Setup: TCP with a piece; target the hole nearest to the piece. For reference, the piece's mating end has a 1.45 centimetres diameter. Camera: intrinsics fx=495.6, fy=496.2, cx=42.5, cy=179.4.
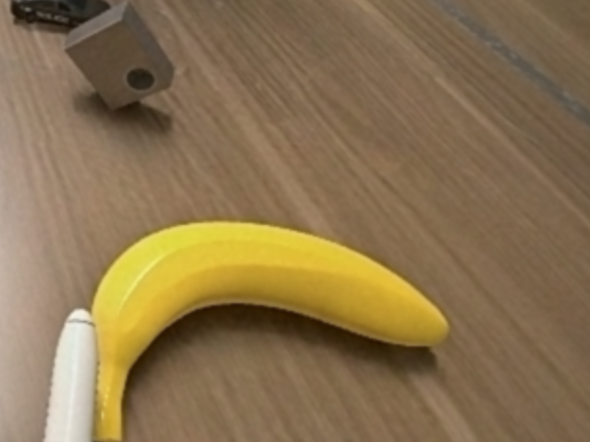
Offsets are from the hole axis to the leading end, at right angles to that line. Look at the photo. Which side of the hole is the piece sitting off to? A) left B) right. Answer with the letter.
B
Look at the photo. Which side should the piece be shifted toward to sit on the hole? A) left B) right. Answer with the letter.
A
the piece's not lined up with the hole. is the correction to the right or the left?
to the left
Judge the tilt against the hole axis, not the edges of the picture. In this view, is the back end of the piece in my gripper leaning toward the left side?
No
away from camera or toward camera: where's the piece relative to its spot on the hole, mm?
toward camera, 14 mm
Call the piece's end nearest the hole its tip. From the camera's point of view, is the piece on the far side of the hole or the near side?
The near side
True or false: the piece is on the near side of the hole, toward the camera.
True
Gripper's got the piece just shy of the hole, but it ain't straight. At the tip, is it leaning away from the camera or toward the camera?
Toward
